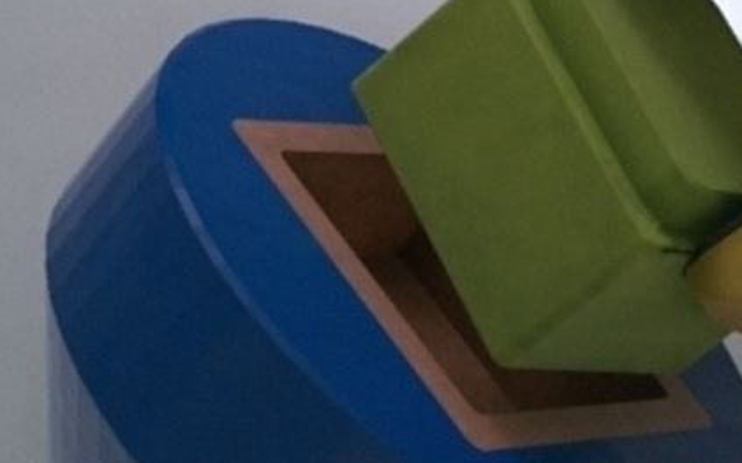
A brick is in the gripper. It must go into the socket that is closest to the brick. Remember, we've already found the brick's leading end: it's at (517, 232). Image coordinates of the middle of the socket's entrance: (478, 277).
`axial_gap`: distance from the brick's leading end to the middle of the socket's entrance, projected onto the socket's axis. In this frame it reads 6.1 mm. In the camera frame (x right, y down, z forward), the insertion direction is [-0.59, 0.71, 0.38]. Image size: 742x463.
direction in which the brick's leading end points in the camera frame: [-0.70, 0.59, 0.41]
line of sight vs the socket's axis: 65°
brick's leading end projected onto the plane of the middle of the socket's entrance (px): (479, 276)
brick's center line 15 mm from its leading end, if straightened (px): (613, 120)
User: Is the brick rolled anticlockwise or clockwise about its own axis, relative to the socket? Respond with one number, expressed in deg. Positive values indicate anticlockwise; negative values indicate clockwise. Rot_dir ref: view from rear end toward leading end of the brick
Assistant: -3
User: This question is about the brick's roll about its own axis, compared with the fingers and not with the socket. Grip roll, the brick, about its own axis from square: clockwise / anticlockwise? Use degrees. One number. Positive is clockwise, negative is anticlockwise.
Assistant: 1
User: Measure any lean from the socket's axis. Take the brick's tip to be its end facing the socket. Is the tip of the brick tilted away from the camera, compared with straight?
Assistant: Yes
